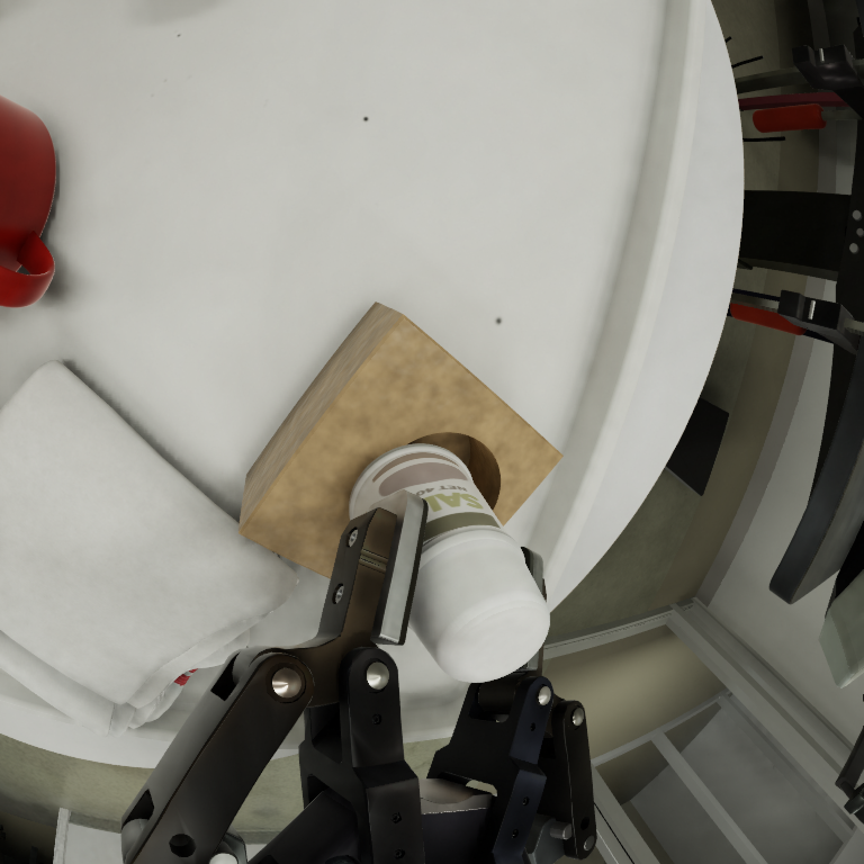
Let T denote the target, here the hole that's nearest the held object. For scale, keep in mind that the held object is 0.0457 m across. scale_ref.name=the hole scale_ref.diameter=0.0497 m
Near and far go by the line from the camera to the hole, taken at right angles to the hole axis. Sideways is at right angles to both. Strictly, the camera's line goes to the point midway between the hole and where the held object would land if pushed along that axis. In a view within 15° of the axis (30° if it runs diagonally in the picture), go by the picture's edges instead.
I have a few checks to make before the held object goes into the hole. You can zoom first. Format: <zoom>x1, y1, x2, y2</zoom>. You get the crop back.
<zoom>230, 350, 560, 680</zoom>
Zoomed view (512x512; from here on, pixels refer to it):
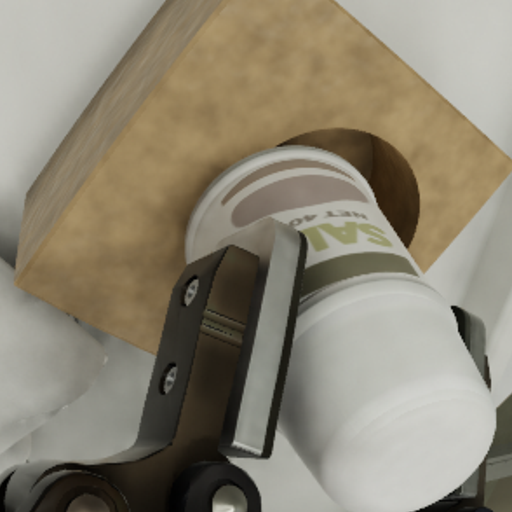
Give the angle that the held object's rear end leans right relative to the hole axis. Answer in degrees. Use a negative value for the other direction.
+1
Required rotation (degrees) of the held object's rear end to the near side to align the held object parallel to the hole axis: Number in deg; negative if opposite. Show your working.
If it were straight, the held object would be seen about 35° from end-on
It's seen about 34° from end-on
Its rear end leans 35 - 34 = 1° to the near side, so its leading end points to the far side
Final answer: -1
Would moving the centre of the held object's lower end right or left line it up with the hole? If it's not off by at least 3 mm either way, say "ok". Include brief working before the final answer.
Leading end at (283, 237), hole at (323, 227)
Gap along the axis ≈ 1.5 mm
Pushed straight in, it lands at (281, 234)
Its miss has a component of 40.4 px left
Scale that way ≈ 4.31 px/mm
Offset = 40.4 / 4.31 = 9.4 mm
Final answer: right
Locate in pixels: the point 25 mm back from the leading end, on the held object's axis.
(319, 298)
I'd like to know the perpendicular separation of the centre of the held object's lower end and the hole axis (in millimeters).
10.3
